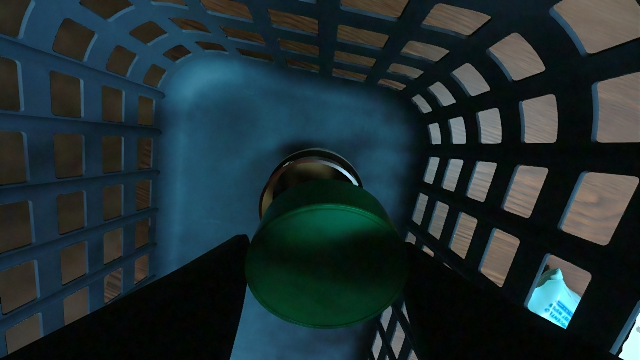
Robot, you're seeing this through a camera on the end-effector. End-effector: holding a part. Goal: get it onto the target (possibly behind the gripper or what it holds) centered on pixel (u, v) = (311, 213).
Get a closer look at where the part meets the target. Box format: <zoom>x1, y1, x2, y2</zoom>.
<zoom>210, 80, 440, 310</zoom>
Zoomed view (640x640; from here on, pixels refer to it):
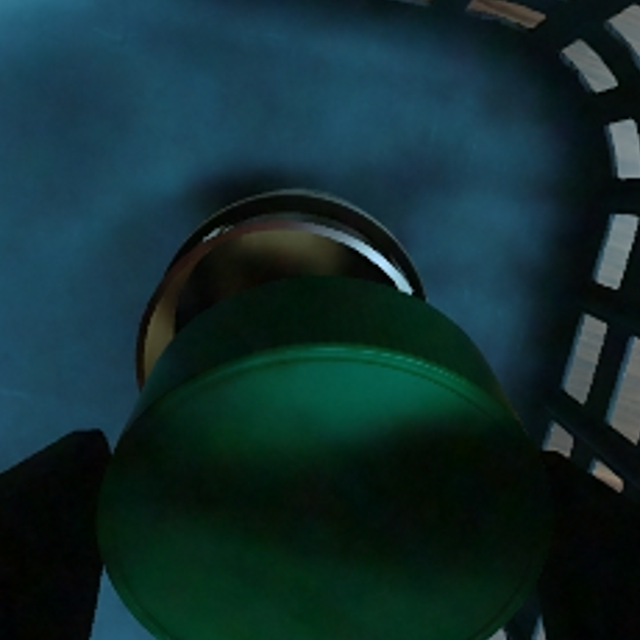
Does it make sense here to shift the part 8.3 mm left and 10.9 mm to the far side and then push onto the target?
No. That move goes the wrong way. Swing the part's rear end 3 degrees left and 10 degrees to the near side, pivoting on its leading end. Move the part 8.3 mm left and 10.9 mm to the near side. Then guide it straight on.
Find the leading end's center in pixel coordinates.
(320, 445)
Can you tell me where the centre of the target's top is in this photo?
(283, 370)
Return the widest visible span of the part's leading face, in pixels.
366
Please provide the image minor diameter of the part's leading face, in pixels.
302
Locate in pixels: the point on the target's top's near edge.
(295, 219)
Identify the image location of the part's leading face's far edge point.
(305, 577)
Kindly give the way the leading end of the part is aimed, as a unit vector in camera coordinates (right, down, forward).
[0.00, -0.36, 0.93]
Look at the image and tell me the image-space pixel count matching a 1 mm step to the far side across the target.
4.8
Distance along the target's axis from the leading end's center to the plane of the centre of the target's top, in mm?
8.0 mm
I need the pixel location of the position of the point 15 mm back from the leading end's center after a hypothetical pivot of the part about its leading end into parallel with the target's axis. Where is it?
(320, 491)
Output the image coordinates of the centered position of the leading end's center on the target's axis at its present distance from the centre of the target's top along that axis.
(280, 386)
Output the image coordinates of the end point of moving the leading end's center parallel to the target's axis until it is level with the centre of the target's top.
(320, 425)
